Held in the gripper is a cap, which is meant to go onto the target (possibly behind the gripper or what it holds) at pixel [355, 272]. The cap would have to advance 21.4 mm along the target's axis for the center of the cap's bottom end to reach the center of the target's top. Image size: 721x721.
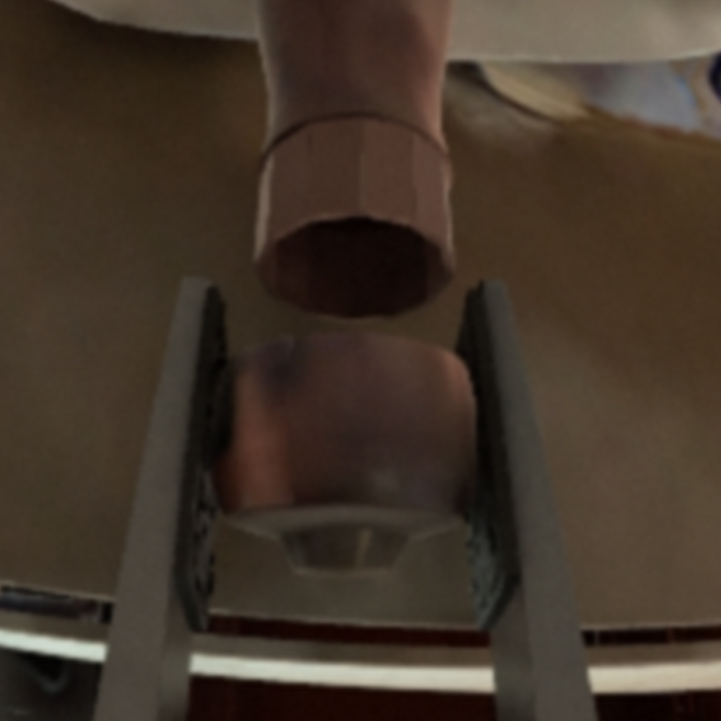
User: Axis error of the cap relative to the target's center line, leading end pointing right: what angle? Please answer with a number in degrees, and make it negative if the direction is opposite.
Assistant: 0

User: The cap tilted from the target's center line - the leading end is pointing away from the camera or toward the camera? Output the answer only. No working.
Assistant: Toward

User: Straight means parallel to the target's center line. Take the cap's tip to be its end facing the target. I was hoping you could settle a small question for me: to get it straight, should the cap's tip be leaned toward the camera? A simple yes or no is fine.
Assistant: No

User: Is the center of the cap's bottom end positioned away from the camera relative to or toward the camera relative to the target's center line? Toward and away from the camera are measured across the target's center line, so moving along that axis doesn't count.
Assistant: Toward

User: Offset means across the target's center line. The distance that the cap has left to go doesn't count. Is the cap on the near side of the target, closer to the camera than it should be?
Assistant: Yes

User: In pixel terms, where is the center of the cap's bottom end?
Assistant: (344, 378)

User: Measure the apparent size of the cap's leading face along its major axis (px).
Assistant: 246 px

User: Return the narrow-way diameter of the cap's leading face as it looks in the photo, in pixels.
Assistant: 82 px

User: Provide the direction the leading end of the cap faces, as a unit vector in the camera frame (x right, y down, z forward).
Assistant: [0.02, -0.90, 0.43]

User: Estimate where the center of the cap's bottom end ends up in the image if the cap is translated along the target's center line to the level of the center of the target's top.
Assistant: (346, 266)
